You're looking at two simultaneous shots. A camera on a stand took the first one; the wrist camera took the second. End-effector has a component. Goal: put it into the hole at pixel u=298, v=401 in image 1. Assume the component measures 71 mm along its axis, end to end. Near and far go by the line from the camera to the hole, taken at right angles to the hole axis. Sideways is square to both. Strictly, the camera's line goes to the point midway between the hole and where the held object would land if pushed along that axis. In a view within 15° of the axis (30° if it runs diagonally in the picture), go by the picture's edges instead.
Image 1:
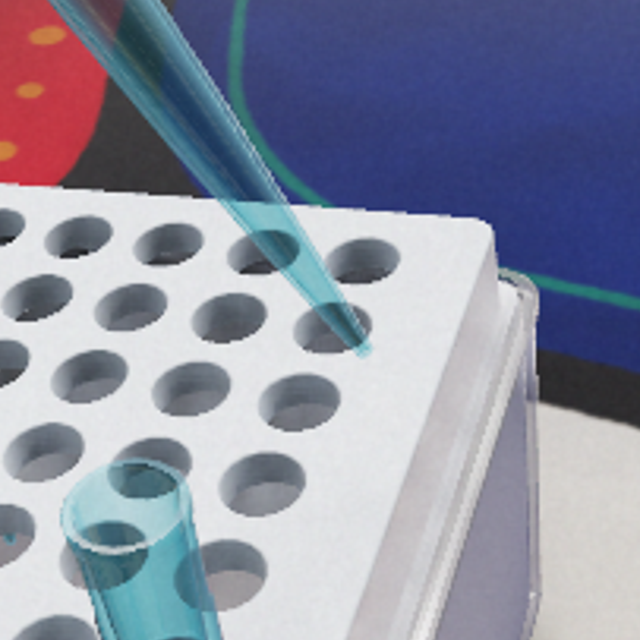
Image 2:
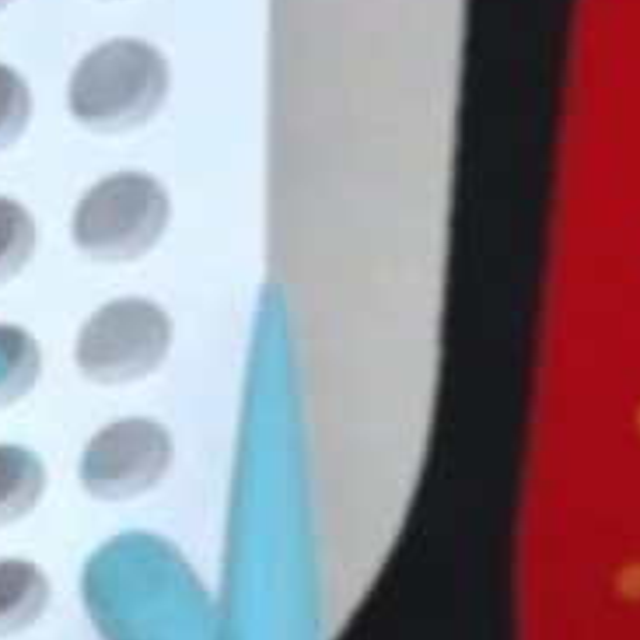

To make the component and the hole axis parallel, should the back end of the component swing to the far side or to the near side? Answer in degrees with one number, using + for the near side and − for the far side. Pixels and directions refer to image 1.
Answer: 4
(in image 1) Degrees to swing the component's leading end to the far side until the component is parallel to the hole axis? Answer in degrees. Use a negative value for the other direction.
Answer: 4
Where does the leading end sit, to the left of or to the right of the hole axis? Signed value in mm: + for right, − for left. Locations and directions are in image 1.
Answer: 6.5
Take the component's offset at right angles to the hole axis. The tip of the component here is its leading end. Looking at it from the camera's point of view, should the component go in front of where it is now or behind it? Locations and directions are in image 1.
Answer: behind
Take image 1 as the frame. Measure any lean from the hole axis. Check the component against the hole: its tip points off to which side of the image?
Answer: Right
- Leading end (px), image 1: (366,352)
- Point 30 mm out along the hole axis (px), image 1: (248,120)
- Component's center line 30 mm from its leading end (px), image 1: (165,81)
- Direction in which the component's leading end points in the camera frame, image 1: [0.55, 0.68, 0.48]
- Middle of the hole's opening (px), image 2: (121,221)
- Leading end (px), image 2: (270,287)
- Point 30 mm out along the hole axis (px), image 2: (281,409)
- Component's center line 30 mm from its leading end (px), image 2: (268,540)
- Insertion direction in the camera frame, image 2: [-0.35, -0.49, 0.79]
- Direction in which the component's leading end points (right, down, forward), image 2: [0.05, -0.61, 0.79]
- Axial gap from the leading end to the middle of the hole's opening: 9.2 mm
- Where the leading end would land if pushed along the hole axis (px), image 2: (222,234)
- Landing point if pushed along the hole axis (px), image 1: (377,432)
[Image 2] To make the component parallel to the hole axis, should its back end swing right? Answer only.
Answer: Yes
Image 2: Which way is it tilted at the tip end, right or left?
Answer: right
